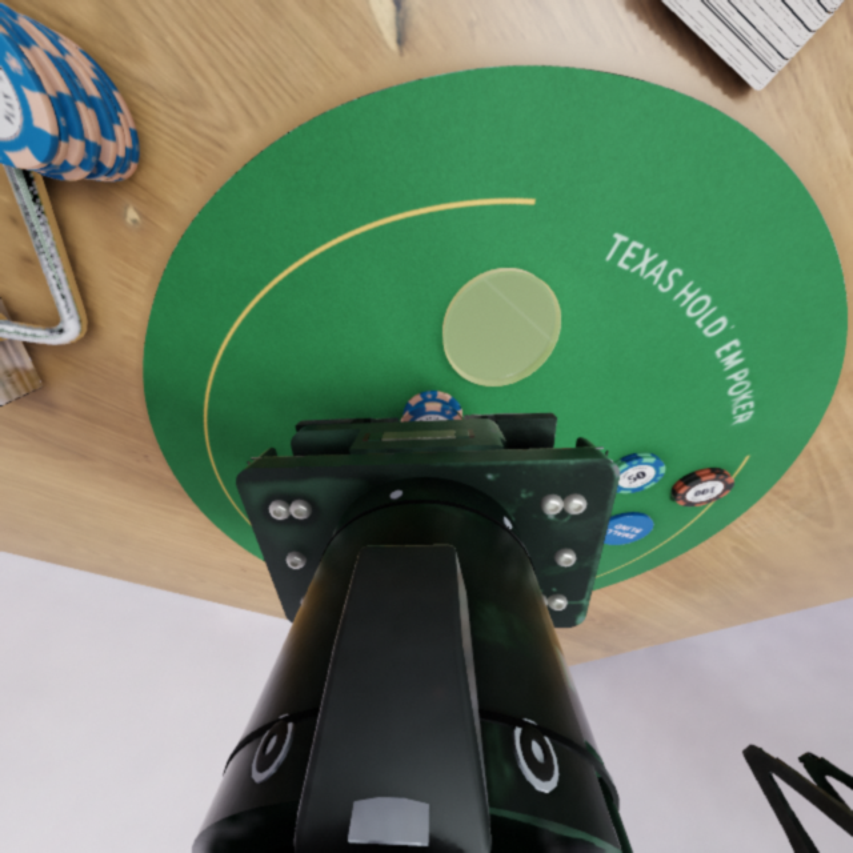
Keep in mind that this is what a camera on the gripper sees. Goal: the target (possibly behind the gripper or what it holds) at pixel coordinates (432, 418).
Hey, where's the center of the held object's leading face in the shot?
(432, 426)
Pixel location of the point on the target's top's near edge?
(432, 392)
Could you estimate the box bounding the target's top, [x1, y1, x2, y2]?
[403, 392, 462, 441]
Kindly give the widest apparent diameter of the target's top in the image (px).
60 px
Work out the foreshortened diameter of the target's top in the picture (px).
48 px
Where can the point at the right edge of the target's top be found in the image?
(462, 418)
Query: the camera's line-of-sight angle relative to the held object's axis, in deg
44 degrees
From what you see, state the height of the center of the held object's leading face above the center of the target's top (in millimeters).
13.2 mm
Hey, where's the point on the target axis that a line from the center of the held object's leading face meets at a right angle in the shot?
(432, 430)
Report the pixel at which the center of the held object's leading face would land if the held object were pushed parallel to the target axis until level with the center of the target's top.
(432, 414)
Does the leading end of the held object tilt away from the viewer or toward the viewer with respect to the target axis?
Toward
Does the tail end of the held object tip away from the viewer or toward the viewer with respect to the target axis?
Away
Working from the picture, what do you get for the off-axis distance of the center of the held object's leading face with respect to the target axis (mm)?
3.3 mm
